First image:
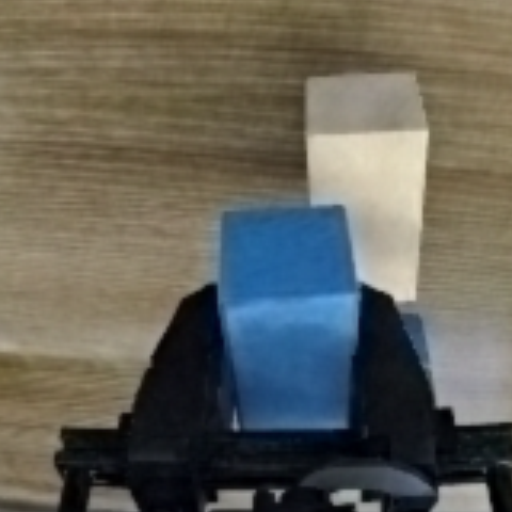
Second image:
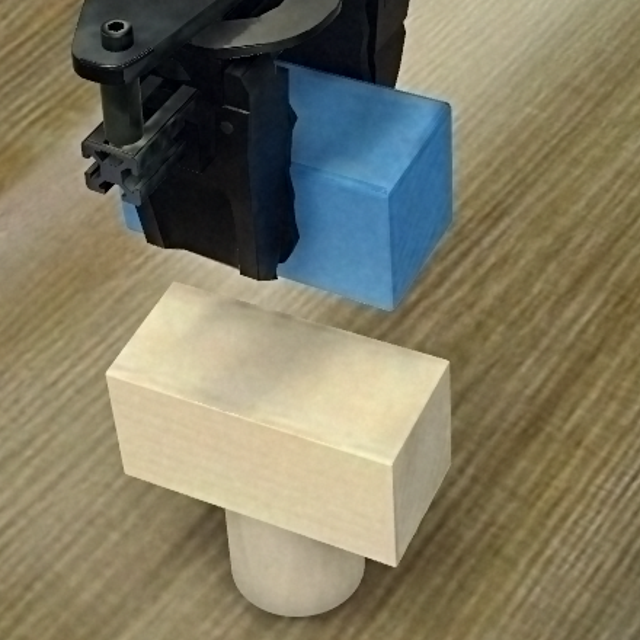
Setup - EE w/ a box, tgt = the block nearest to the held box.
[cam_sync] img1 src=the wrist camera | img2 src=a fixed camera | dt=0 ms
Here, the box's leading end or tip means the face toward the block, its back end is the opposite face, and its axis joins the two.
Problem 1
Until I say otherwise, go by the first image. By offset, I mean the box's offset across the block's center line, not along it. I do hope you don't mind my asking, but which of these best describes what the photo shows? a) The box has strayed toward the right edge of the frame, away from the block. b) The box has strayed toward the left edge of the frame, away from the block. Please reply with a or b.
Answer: b
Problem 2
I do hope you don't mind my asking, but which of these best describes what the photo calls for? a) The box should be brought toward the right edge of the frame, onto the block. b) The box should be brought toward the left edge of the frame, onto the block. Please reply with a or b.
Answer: a
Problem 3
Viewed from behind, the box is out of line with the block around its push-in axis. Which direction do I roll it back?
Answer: Counterclockwise
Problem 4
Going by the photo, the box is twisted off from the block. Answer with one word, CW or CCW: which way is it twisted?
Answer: CW
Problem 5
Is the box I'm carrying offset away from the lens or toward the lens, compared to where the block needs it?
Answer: It's offset away from the lens.
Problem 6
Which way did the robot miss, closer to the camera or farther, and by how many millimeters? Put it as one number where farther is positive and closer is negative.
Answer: +7.4 mm
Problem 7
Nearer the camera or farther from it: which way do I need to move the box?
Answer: Nearer the camera.
